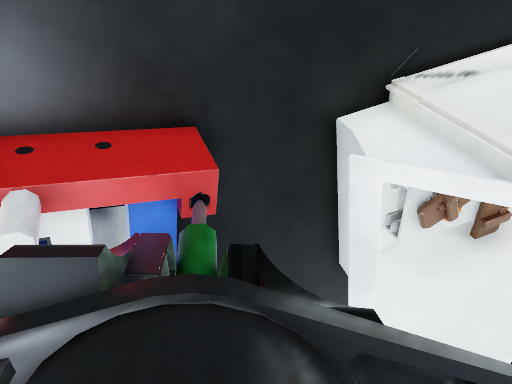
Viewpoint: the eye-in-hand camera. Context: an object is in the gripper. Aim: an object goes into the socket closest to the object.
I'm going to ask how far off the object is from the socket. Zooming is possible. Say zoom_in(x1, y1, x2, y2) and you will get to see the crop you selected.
zoom_in(150, 160, 250, 260)
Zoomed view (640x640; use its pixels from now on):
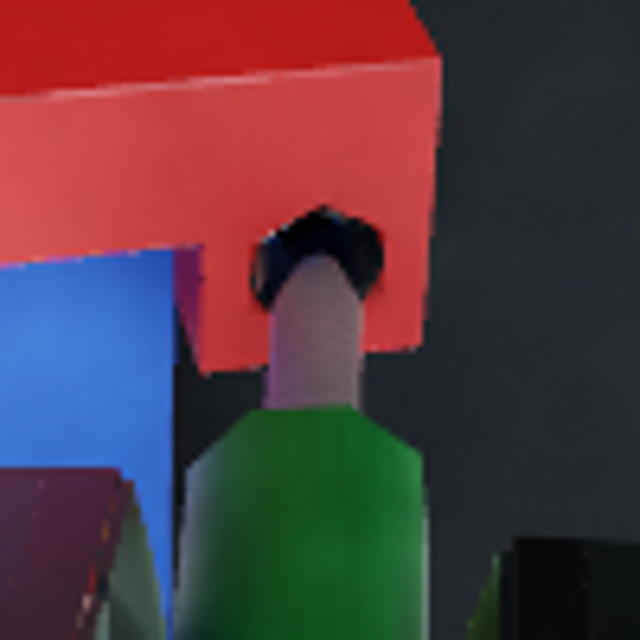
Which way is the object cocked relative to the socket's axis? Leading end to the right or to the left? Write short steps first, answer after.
Leading end at (319, 270)
30 mm back along its center line: (306, 554)
If it were straight, that would be at (441, 550)
The difference has a component of 124.3 px to the left
At about 16.86 px/mm, that's 124.3 / 16.86 = 7.4 mm
Its tail end leans asin(7.4 / 30) = 14° that way, so its leading end points to the right
Answer: Right
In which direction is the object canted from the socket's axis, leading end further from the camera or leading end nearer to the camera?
Further
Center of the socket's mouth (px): (317, 269)
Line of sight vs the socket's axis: 38°
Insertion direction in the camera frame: [-0.35, -0.55, 0.76]
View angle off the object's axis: 34°
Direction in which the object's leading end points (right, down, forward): [-0.09, -0.54, 0.83]
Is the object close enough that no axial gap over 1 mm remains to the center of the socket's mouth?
Yes
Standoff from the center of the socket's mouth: 0.3 mm
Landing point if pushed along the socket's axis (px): (317, 267)
